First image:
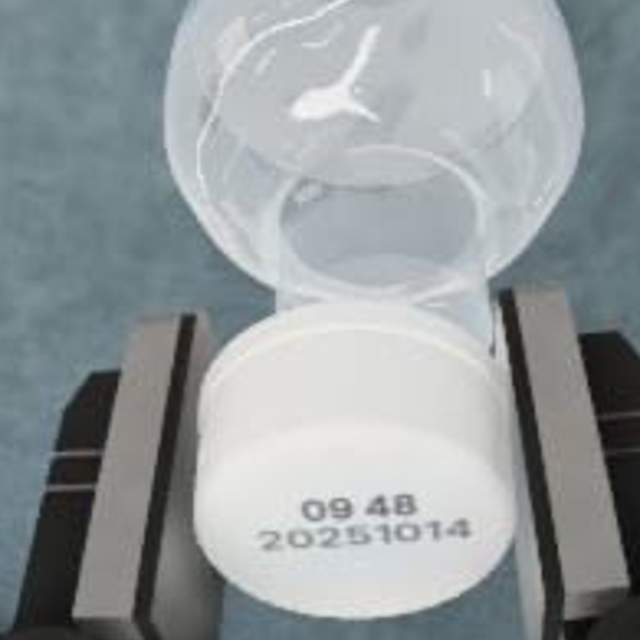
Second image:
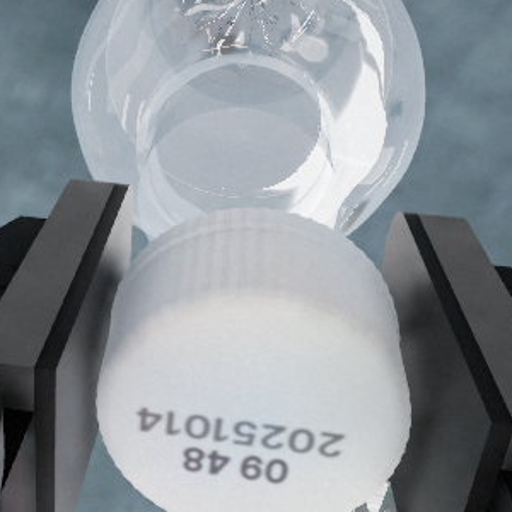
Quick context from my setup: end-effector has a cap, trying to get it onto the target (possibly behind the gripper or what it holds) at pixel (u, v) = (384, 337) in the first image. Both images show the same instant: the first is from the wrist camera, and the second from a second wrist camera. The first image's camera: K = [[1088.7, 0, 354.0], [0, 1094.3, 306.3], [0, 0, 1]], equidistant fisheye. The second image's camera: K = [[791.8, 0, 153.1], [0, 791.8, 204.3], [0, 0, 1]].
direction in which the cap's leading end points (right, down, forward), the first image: [0.00, -0.67, 0.74]
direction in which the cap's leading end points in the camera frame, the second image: [0.12, -0.44, 0.89]
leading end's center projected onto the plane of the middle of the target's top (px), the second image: (252, 257)
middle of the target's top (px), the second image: (236, 203)
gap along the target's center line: 17 mm
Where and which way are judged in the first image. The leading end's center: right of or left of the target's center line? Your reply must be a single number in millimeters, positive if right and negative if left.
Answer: -3
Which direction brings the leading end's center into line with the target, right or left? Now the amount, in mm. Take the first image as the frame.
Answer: right, 3 mm
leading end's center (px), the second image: (250, 332)
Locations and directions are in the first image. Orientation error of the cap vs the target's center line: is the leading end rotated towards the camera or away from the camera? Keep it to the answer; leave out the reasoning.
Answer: away
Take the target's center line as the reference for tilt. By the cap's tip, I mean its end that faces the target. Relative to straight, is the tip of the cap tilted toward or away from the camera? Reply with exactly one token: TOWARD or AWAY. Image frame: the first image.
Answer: AWAY
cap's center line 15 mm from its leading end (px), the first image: (355, 540)
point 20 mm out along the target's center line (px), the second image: (230, 284)
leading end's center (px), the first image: (354, 414)
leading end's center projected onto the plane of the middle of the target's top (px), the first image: (352, 293)
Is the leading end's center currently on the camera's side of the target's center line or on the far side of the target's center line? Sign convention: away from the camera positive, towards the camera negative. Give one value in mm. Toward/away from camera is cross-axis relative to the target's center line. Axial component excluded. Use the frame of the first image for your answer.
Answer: -7
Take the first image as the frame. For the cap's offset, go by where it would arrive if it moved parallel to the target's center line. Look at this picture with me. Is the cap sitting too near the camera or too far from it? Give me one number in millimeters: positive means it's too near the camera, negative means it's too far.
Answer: +7 mm
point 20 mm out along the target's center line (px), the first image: (390, 478)
